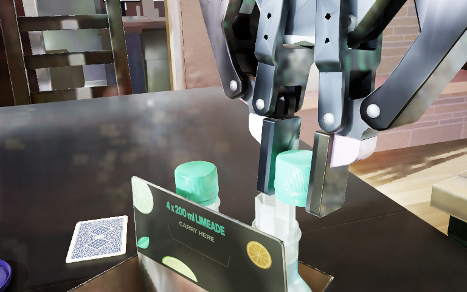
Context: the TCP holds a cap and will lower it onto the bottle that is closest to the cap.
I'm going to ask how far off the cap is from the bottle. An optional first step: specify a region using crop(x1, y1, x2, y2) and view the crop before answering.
crop(230, 120, 370, 260)
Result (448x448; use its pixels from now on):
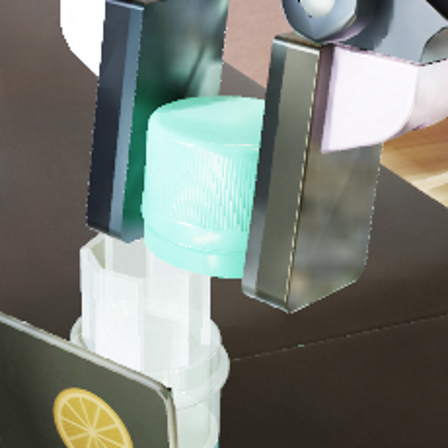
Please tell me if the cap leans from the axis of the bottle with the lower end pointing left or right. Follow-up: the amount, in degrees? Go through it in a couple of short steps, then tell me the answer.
Lower end at x=225, y=243
10 mm back along its center line: x=229, y=181
If it were straight, that would be at x=226, y=182
The difference has a component of 2.9 px right
At about 6.85 px/mm, that's 2.9 / 6.85 = 0.4 mm
Its tail end leans asin(0.4 / 10) = 2° that way, so its lower end points left
Answer: left, 2°
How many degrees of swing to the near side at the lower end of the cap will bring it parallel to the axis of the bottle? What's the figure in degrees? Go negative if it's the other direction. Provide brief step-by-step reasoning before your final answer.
If it were straight, the cap would be seen about 63° from end-on
It's seen about 66° from end-on
Its tail end leans 66 - 63 = 3° to the far side, so its lower end points to the near side
Answer: -3
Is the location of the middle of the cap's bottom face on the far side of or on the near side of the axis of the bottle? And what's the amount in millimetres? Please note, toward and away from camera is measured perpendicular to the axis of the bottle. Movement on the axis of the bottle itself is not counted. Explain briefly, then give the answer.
Lower end at x=225, y=243, bottle at x=145, y=252
Gap along the axis ≈ 4.6 mm
Pushed straight on, it lands at x=224, y=270
Its miss has a component of 16.1 px to the near side
Scale that way ≈ 3.03 px/mm
Offset = 16.1 / 3.03 = 5.3 mm
Answer: near side, 5.3 mm
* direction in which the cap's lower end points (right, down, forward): [-0.01, 0.96, 0.29]
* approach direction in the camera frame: [0.04, 0.94, 0.34]
